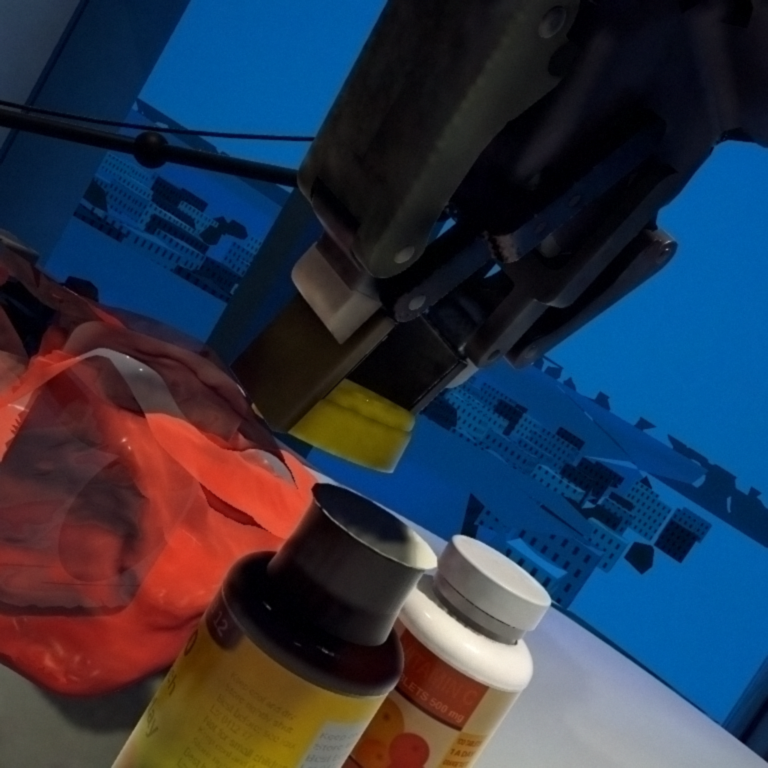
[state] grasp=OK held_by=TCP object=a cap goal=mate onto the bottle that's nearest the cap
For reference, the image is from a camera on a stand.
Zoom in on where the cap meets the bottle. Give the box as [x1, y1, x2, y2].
[160, 300, 570, 710]
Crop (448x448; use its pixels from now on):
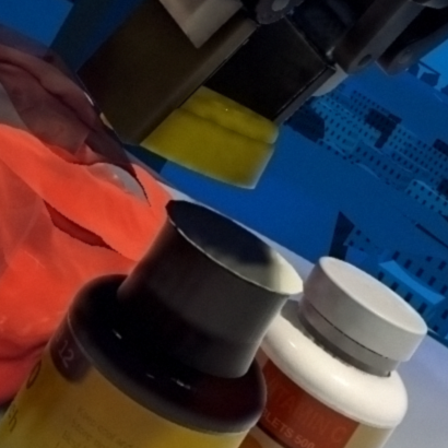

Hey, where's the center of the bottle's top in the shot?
[235, 244]

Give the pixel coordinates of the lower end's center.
[177, 151]

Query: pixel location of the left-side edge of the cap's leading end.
[101, 115]

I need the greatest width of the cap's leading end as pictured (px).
170

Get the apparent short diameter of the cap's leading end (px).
21

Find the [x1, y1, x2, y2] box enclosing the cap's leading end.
[99, 115, 255, 188]

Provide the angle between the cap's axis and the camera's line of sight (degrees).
83

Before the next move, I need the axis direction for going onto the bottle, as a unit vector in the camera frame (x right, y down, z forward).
[-0.52, 0.85, 0.11]

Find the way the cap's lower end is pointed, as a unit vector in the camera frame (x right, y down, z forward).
[-0.42, 0.91, 0.03]

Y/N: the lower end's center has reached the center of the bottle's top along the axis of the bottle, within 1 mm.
No

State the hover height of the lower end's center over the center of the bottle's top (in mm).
9.4

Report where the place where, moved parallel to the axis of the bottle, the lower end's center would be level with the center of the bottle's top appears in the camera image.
[157, 185]

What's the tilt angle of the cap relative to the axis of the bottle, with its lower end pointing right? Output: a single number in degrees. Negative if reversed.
7

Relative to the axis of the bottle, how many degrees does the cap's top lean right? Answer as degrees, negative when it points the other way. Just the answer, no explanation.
-7

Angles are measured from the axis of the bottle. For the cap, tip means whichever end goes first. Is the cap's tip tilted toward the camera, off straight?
Yes.

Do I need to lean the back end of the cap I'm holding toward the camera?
Yes.

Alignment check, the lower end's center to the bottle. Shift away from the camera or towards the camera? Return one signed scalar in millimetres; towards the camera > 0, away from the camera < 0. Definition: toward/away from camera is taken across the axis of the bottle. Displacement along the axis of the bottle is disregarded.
9.0

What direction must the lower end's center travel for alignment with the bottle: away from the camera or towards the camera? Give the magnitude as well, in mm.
9.0 mm towards
